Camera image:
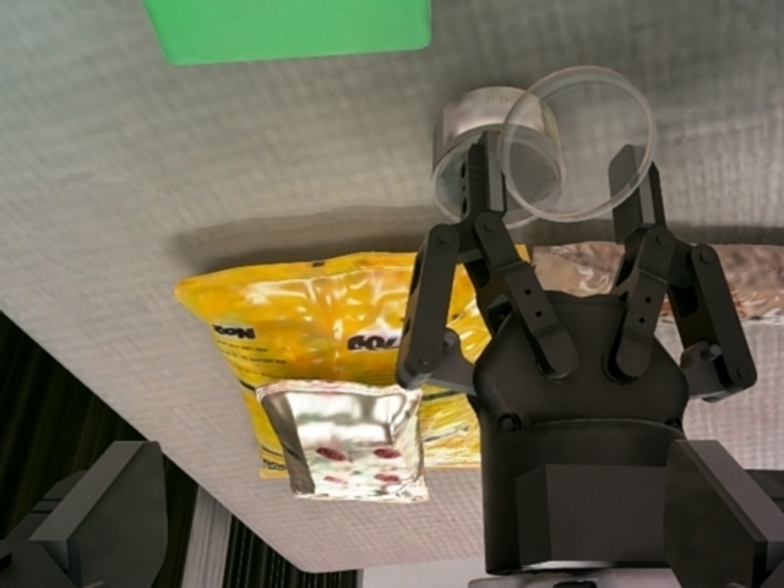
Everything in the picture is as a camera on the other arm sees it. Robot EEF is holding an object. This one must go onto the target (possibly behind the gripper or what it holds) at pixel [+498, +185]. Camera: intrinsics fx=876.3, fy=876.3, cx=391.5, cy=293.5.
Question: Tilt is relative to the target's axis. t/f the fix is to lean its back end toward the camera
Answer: false
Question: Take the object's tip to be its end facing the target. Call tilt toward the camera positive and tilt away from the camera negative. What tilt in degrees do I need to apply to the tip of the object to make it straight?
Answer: +19.0°
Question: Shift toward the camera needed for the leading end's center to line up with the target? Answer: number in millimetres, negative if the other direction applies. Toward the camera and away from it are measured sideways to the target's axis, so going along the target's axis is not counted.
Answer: -28.8
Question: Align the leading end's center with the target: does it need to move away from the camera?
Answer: yes
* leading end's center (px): (574,144)
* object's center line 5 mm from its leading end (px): (578,149)
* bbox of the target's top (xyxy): [431, 134, 566, 230]
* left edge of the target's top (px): (430,195)
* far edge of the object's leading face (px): (586,212)
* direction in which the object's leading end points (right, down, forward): [-0.13, -0.51, 0.85]
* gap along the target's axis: 12.1 mm
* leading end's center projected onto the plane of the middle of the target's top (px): (571,124)
